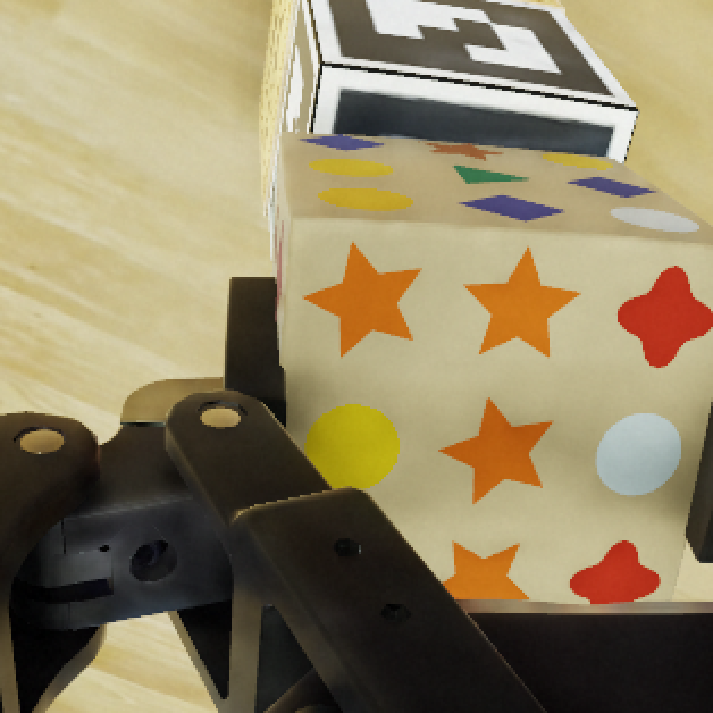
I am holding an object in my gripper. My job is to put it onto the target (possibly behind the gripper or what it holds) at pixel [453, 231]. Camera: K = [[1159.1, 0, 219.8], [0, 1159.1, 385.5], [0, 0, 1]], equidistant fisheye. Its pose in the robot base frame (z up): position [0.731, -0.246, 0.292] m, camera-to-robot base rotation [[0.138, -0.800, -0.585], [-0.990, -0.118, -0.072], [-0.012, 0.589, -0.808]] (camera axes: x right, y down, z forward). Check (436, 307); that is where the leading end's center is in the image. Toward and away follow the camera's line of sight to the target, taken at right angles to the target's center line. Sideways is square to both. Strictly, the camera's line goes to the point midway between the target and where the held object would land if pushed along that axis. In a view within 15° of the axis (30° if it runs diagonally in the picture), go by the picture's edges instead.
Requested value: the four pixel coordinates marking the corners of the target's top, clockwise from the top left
(318, 62), (642, 108), (562, 375), (275, 348)
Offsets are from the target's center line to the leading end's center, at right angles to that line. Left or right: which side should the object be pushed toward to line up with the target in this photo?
right
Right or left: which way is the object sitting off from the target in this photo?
left
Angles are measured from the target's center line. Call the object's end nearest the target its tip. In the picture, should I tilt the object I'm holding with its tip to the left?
No
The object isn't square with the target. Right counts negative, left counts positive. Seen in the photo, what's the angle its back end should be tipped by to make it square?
4°
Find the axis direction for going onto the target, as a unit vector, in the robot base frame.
[0.00, 0.00, -1.00]
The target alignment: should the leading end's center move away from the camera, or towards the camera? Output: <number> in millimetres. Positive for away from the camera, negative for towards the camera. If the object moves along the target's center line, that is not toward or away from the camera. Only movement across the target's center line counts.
-6.8
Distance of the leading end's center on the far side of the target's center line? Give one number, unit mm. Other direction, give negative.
6.8
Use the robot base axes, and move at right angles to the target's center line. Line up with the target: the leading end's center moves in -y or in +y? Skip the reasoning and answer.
-y
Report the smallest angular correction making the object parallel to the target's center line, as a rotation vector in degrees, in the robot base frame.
[3, -14, 0]
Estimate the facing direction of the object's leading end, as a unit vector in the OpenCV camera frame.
[0.03, -0.38, 0.93]
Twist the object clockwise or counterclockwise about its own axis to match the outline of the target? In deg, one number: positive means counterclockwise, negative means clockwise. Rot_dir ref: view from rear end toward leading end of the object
-4
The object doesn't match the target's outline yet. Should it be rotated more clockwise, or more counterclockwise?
It should be rotated more clockwise.
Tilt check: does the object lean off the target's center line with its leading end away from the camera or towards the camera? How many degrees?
14° away
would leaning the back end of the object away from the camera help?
yes
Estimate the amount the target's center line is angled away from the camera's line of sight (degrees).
30
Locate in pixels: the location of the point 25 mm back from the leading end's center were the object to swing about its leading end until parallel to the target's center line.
(459, 395)
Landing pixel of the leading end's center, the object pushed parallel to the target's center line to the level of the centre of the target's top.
(427, 273)
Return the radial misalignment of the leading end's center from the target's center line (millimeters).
9.4
